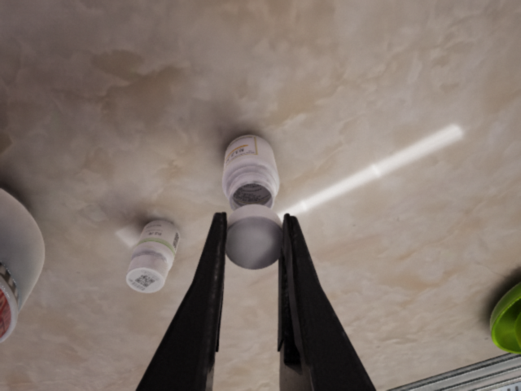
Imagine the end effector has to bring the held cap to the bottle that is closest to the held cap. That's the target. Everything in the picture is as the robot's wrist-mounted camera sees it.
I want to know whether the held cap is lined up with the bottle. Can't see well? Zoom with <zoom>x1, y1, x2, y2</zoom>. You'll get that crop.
<zoom>190, 150, 320, 280</zoom>
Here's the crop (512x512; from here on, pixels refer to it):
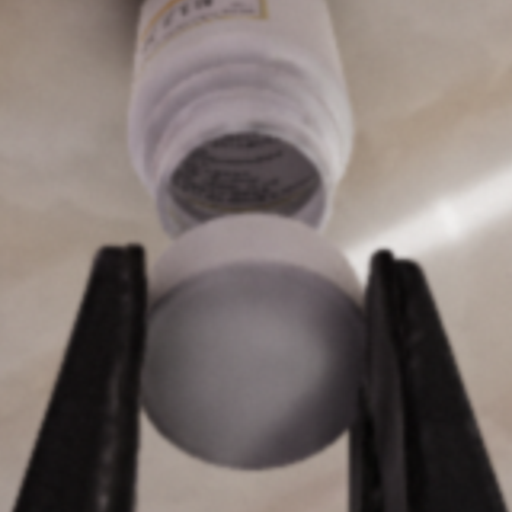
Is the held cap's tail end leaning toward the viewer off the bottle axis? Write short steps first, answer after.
If it were straight, the held cap would be seen about 39° from end-on
It's seen about 29° from end-on
Its tail end leans 39 - 29 = 10° toward the viewer, so its leading end points away from the viewer
Answer: yes
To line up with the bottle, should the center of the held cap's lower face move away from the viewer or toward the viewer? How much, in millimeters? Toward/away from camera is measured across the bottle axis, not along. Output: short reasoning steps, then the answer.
Leading end at (251, 317), bottle at (245, 202)
Gap along the axis ≈ 18.2 mm
Pushed straight on, it lands at (246, 234)
Its miss has a component of 31.9 px away from the viewer
Scale that way ≈ 5.99 px/mm
Offset = 31.9 / 5.99 = 5.3 mm
Answer: 5.3 mm toward
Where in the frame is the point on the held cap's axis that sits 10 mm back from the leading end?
(254, 358)
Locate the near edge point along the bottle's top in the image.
(240, 124)
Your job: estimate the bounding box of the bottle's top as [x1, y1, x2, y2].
[155, 124, 333, 273]
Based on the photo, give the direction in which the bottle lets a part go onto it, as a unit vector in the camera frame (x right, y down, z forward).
[-0.06, -0.53, 0.85]
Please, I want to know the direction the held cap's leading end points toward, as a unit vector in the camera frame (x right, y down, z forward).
[-0.05, -0.37, 0.93]
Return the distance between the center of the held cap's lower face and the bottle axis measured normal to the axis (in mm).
5.3
